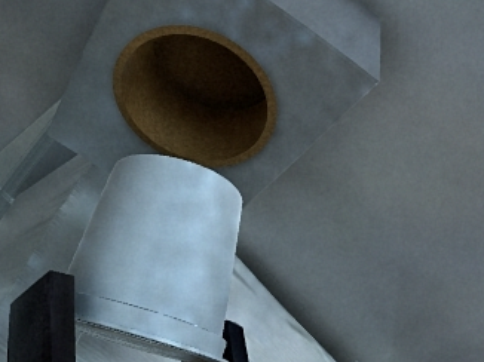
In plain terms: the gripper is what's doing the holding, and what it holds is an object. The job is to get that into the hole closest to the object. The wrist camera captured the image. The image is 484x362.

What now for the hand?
Swing the object's rear end 9 deg left and 20 deg closer to the camera, pivoting on its leading end. Shift the object 6.9 mm left and 13.9 mm closer to the camera. Then push it straight in.
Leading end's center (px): (178, 185)
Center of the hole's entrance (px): (191, 102)
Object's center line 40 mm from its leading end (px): (137, 325)
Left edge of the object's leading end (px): (114, 164)
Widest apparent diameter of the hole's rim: 154 px
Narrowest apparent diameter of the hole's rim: 118 px
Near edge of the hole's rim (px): (219, 43)
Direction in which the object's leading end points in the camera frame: [0.27, -0.91, 0.32]
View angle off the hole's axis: 39 deg
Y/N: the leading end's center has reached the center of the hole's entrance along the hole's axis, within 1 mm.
No
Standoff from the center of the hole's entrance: 17.9 mm
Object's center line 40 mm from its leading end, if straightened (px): (122, 301)
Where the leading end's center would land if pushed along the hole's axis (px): (197, 144)
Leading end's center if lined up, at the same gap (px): (170, 141)
